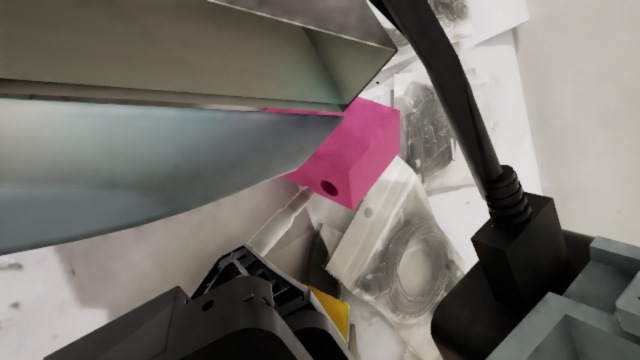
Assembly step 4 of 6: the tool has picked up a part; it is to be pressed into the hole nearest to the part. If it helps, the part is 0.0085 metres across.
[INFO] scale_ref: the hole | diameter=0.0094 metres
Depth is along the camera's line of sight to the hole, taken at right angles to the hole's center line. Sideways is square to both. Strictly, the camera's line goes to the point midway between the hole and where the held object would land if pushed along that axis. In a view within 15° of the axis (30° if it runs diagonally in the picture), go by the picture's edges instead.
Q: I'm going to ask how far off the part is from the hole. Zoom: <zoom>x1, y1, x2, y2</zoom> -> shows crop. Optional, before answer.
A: <zoom>260, 160, 360, 260</zoom>
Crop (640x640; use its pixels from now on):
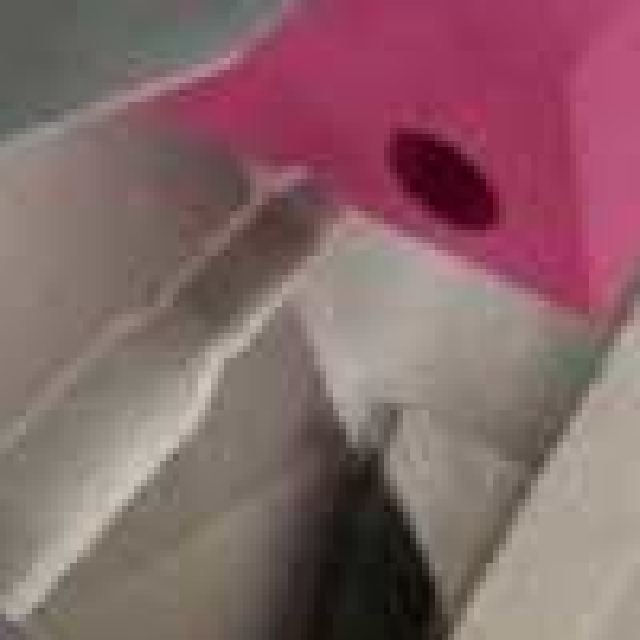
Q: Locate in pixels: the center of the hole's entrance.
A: x=442, y=181
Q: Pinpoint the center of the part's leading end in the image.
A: x=317, y=196
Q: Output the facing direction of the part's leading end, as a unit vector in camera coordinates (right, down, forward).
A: [0.58, -0.64, 0.50]
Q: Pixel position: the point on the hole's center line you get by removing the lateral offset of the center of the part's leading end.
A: x=420, y=207
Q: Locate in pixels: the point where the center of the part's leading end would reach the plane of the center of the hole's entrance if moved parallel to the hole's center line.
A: x=339, y=171
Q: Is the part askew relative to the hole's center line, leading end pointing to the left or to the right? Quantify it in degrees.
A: Right, 1°
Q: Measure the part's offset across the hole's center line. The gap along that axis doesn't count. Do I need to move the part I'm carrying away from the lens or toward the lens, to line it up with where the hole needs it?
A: I need to move it toward the lens.
